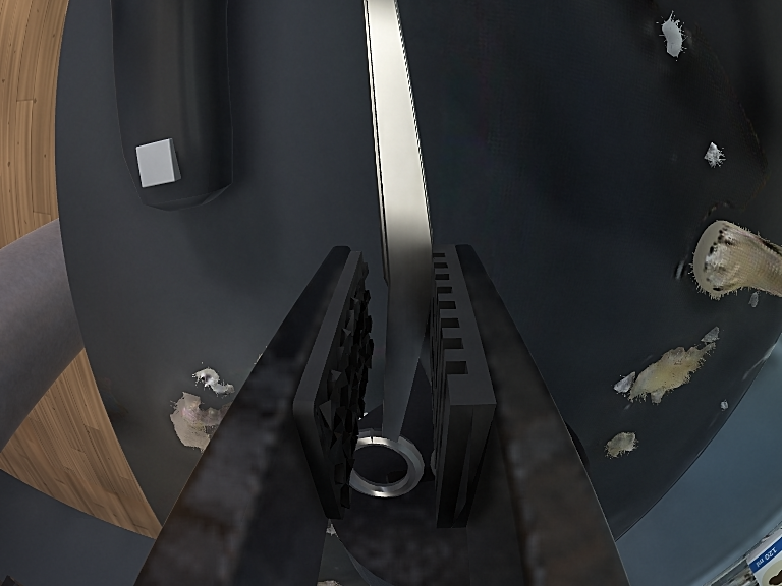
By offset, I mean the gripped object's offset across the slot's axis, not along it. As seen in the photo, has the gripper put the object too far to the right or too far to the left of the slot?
It has put it too far to the left.
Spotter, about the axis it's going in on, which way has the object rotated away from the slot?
Clockwise
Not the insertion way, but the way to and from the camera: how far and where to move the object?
17.0 mm farther from the camera
